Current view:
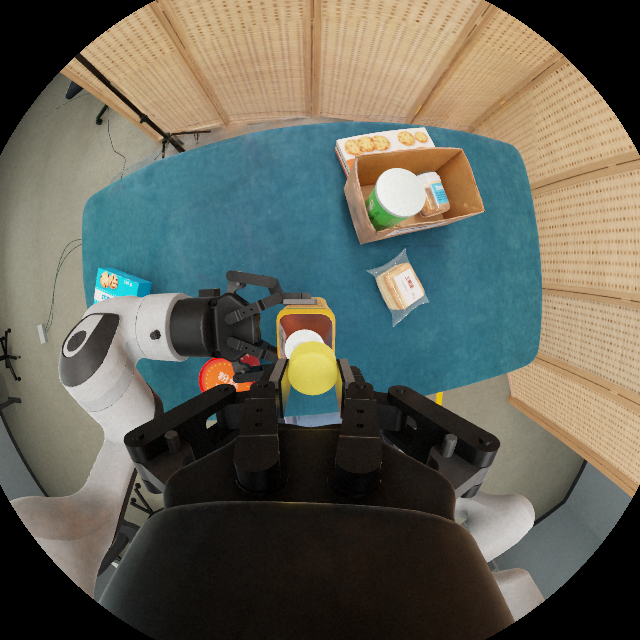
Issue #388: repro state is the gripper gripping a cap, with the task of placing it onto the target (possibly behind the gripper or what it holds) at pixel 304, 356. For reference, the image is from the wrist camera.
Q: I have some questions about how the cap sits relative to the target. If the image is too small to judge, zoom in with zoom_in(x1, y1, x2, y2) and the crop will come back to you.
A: zoom_in(270, 300, 370, 400)
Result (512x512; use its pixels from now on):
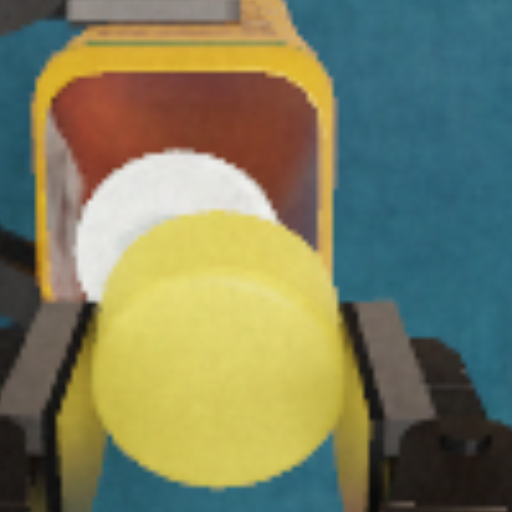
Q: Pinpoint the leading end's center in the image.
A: (218, 318)
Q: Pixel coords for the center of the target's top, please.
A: (175, 286)
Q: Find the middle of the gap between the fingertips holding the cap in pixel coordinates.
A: (220, 393)
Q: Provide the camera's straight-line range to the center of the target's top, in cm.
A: 18.5 cm
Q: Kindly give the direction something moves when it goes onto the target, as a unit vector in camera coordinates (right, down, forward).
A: [-0.03, -0.17, 0.99]
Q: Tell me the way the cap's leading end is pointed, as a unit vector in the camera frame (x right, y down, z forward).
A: [-0.03, -0.32, 0.95]
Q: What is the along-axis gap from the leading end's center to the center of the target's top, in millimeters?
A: 20.5 mm
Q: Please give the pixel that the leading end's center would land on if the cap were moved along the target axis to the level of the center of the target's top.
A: (218, 271)
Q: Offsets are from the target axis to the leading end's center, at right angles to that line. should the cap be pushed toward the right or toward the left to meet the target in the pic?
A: toward the left
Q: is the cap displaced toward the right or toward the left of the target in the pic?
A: toward the right
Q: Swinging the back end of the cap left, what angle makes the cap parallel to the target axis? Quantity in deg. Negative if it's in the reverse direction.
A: +1
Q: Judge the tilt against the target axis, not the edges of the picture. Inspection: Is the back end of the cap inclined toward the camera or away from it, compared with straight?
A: The back end is inclined 9° away from the camera.
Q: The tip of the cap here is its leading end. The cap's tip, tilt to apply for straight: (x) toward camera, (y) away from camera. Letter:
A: y
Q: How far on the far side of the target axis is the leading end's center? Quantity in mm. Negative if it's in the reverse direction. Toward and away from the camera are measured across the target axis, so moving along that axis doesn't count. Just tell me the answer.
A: -2.7
